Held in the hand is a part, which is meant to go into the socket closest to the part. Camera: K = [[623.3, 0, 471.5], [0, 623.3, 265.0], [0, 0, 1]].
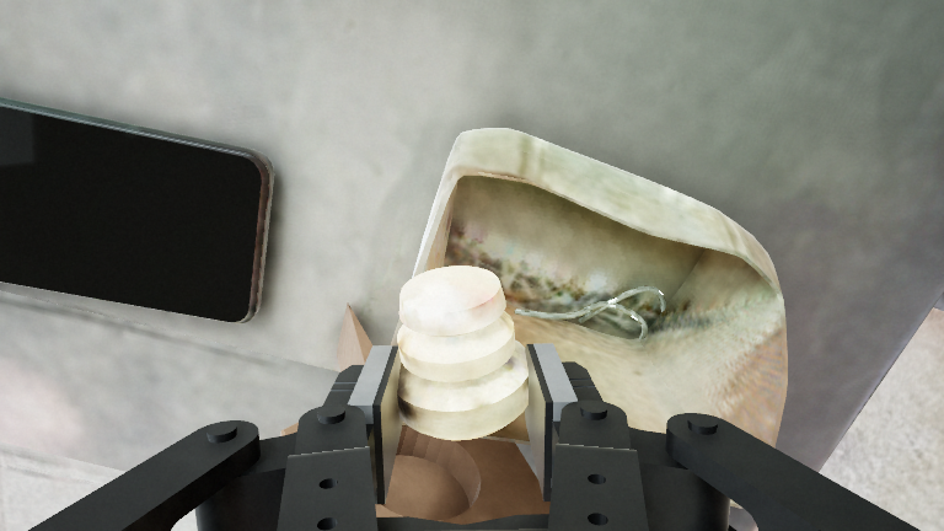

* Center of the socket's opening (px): (420, 469)
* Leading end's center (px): (464, 404)
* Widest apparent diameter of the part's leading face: 117 px
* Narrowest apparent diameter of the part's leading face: 73 px
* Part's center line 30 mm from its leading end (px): (452, 304)
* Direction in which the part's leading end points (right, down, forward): [0.10, 0.90, 0.42]
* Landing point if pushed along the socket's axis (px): (425, 524)
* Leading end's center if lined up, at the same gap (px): (455, 356)
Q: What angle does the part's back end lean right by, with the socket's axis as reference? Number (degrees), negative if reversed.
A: -20.5
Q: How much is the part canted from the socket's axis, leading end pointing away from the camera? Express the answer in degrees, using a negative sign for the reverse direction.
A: 3.8
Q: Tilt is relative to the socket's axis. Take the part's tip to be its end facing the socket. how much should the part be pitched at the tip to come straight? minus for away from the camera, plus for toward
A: +3.8°
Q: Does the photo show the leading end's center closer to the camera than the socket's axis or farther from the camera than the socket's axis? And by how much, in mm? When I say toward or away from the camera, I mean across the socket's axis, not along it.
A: Closer, 21 mm
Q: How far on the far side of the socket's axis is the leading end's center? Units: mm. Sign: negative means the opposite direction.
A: -21
